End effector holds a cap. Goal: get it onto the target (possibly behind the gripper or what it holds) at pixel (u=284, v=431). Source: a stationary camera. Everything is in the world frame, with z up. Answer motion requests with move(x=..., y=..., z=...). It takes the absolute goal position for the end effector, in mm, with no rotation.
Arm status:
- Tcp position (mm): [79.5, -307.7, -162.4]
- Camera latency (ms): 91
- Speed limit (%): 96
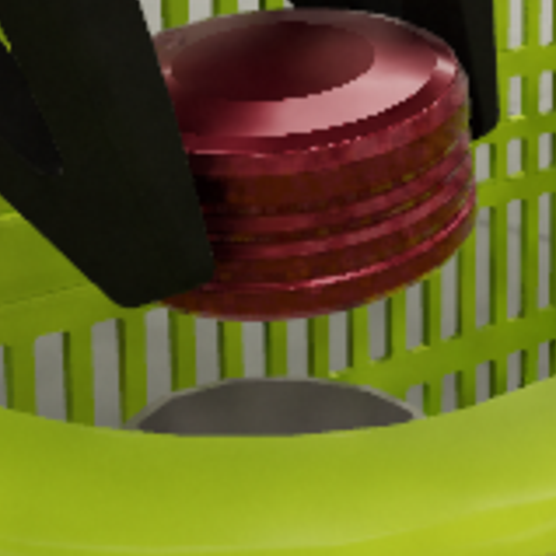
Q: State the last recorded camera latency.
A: 91 ms
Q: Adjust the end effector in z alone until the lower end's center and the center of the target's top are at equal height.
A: move(x=79.5, y=-307.7, z=-185.7)
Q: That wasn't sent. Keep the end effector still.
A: move(x=79.5, y=-307.7, z=-162.4)
